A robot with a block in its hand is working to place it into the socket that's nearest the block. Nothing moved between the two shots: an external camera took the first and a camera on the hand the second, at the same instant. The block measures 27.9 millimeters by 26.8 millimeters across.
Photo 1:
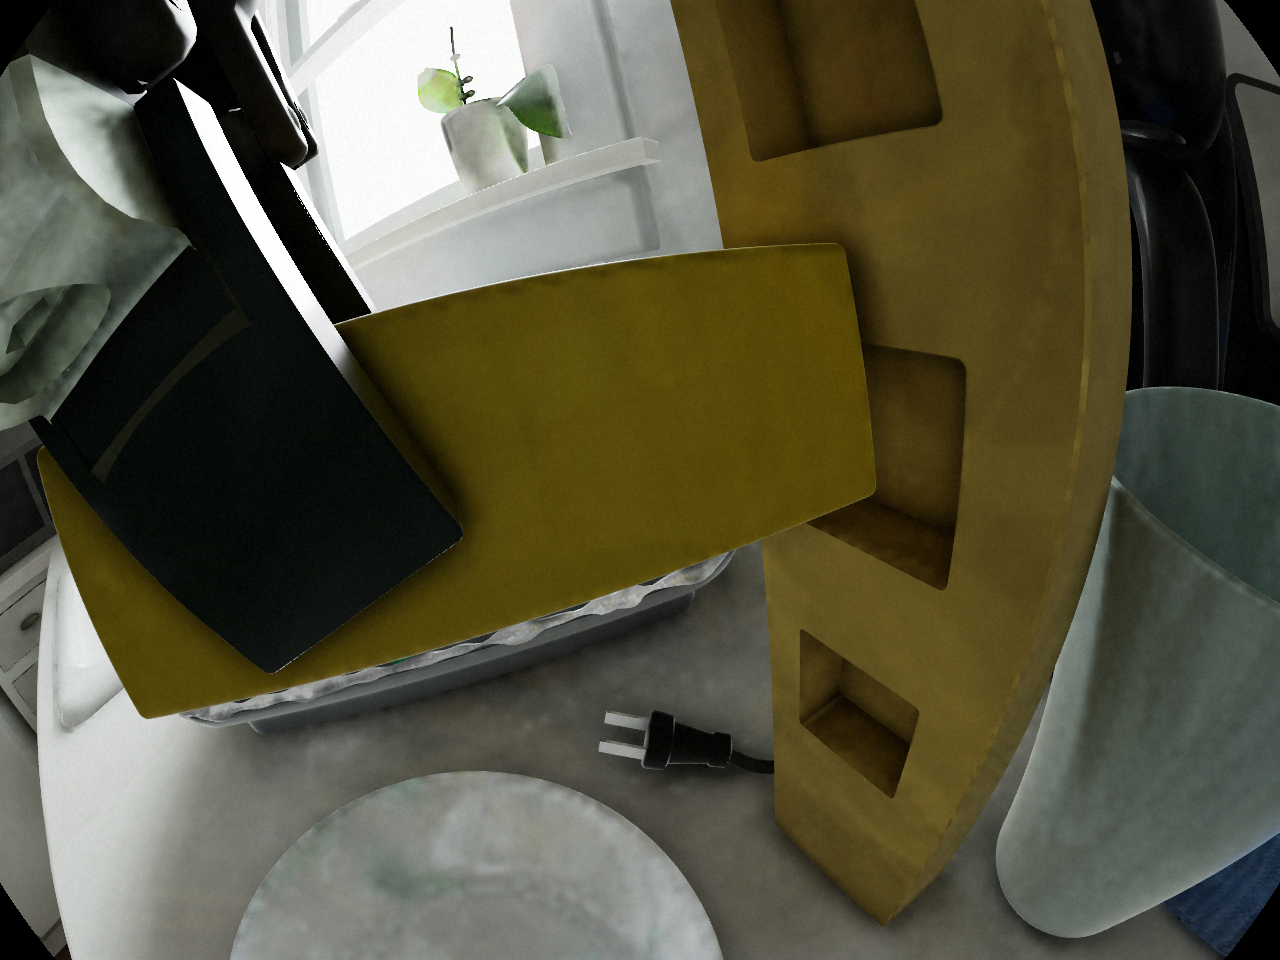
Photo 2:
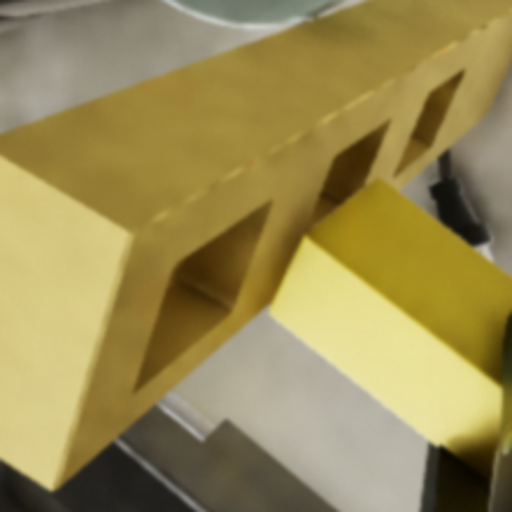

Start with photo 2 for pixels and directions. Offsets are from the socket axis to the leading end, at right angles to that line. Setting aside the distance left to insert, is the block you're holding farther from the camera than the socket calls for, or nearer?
Nearer

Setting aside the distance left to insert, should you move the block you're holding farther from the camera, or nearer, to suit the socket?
Farther

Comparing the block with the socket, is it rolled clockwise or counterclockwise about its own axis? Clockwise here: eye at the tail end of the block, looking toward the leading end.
counterclockwise

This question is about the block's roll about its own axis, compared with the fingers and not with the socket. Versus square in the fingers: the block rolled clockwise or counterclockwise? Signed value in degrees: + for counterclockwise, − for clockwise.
14
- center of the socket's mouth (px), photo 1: (865, 456)
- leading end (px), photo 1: (794, 370)
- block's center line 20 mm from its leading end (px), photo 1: (650, 403)
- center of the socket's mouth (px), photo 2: (344, 187)
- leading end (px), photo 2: (323, 242)
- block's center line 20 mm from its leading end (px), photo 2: (394, 297)
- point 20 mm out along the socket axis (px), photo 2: (420, 230)
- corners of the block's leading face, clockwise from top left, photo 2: (303, 232), (378, 173), (339, 250), (264, 313)
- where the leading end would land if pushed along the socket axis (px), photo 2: (309, 234)
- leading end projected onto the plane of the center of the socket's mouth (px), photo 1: (813, 364)

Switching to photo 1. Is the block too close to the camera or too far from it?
Too far

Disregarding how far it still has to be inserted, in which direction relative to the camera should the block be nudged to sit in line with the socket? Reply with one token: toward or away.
toward
